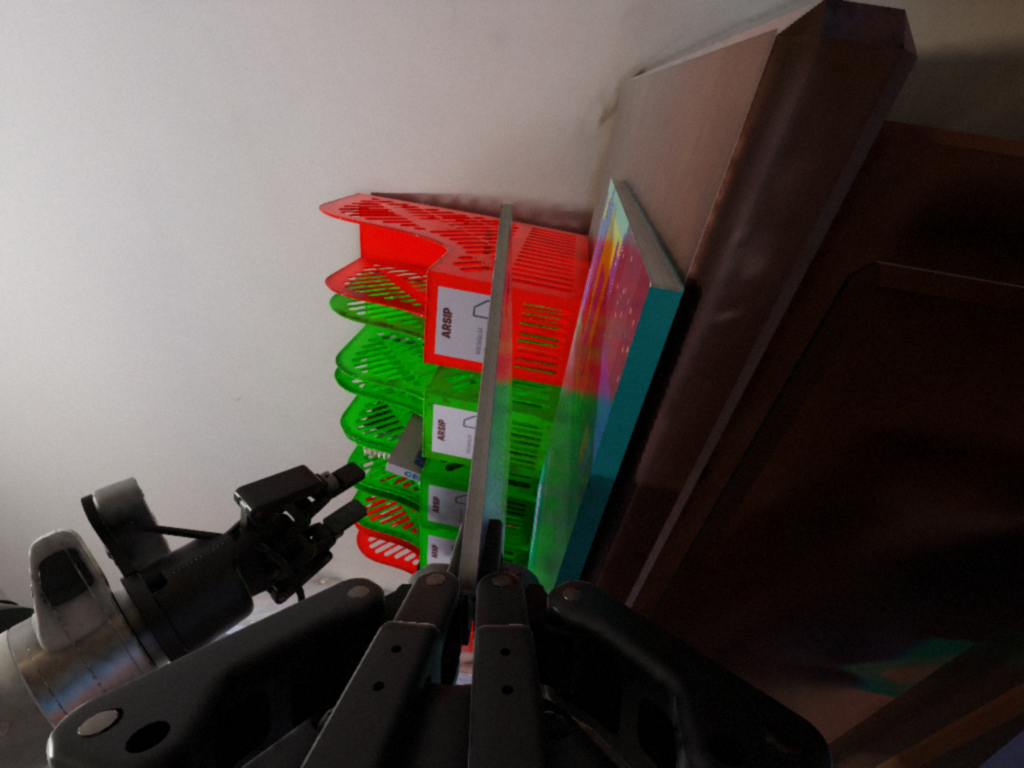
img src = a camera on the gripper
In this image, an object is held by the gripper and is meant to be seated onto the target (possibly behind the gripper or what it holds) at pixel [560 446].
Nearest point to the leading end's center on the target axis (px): [508, 436]
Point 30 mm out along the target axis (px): [510, 436]
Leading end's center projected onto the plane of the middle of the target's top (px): [557, 469]

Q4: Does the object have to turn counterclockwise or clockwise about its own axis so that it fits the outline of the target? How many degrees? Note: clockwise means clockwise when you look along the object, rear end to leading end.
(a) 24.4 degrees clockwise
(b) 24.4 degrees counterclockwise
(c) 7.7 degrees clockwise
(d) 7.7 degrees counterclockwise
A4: b
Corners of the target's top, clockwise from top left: [611, 176], [652, 280], [505, 739], [537, 488]

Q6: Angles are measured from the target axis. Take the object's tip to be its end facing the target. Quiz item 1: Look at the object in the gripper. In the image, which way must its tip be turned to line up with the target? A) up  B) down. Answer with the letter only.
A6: B

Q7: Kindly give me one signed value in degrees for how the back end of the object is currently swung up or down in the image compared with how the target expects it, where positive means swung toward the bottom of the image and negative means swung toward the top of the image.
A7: +8.3°
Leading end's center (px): [503, 458]

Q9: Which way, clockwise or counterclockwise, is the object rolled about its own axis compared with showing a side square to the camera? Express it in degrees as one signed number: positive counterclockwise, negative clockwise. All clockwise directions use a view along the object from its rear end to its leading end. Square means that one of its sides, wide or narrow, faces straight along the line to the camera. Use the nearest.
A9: 23.8
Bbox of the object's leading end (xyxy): [476, 201, 512, 642]

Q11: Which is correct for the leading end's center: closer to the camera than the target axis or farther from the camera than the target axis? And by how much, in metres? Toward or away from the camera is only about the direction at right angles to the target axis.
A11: Can't tell exactly from this view: probably between 0.0090 m closer and 0.0180 m farther. A closer look or another angle would help.
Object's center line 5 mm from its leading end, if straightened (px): [495, 457]
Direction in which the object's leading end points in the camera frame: [1.00, 0.05, -0.03]
